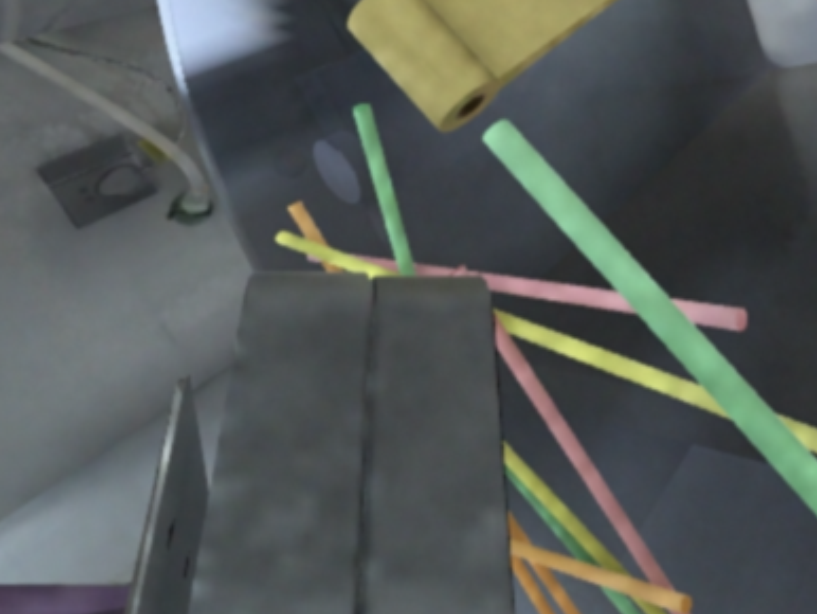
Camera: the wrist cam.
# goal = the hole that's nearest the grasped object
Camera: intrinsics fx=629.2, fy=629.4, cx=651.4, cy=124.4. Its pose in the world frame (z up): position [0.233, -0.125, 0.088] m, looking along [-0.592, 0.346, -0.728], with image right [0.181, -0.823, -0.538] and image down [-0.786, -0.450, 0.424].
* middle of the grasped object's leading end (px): (495, 130)
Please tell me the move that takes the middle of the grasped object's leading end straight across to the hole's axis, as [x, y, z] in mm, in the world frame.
[-4.3, 1.9, -2.9]
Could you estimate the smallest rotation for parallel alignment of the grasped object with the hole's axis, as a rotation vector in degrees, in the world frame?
[4, -2, -6]
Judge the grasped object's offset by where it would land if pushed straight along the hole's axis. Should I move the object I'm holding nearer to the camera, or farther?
I should move it farther.
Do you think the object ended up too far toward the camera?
Yes
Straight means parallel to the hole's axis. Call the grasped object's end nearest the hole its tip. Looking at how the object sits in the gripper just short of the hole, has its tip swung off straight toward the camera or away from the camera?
Its tip has swung 7.9° away from the camera.
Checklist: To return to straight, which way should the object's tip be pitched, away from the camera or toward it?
The tip should be pitched 7.9° toward the camera.
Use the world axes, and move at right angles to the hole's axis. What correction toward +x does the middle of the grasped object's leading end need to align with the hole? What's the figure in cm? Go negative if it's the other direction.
-0.43
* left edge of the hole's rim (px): (457, 117)
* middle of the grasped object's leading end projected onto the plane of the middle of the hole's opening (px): (467, 98)
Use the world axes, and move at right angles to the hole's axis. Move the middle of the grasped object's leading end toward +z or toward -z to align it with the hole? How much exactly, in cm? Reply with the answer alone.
-z, 0.29 cm
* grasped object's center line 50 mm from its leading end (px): (677, 331)
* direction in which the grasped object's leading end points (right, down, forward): [-0.68, -0.70, 0.21]
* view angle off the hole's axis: 73.6°
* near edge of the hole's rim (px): (467, 102)
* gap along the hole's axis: 0.83 cm
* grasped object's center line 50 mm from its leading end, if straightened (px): (674, 328)
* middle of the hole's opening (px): (470, 106)
